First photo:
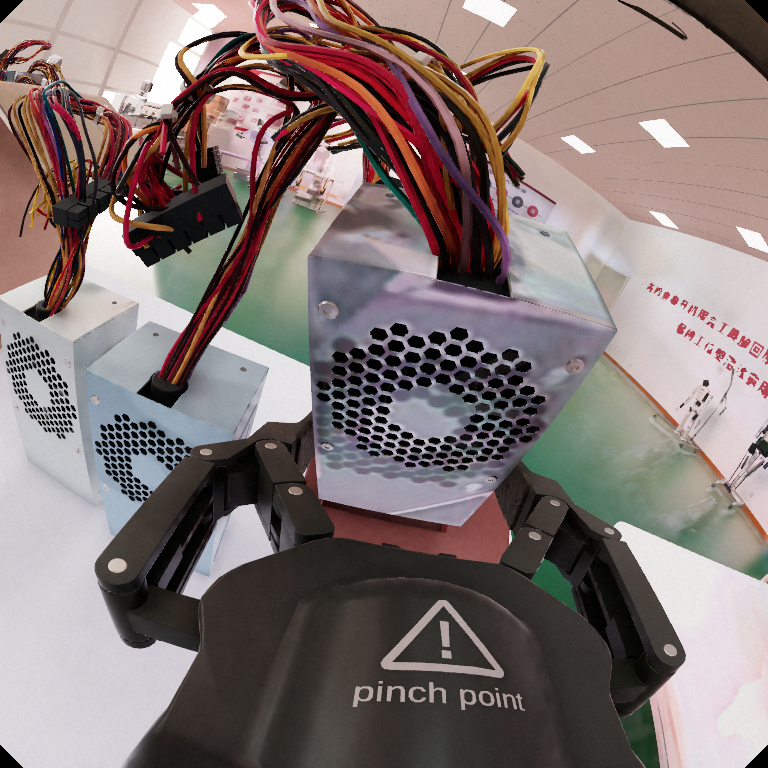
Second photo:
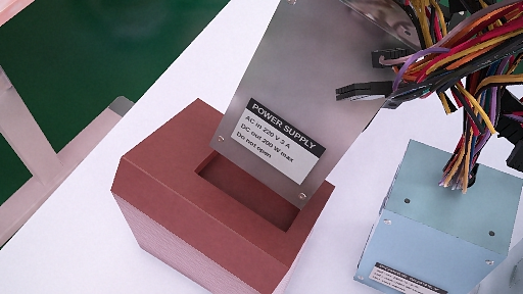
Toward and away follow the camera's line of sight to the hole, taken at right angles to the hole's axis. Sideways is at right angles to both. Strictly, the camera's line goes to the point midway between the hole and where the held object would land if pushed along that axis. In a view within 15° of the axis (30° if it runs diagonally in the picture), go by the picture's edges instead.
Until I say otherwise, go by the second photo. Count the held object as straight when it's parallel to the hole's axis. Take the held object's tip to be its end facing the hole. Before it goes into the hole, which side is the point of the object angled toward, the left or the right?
It's angled toward the left.

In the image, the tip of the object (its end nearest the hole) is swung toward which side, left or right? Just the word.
left

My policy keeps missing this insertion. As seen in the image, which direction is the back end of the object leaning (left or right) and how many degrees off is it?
Right, 2 degrees

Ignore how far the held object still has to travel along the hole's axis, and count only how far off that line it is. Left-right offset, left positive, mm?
-1.0 mm

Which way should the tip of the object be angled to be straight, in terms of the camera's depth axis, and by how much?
Toward the camera, 5°

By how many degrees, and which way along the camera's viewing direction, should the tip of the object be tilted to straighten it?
5° toward the camera

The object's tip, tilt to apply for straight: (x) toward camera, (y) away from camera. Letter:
x

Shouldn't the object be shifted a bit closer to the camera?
Yes
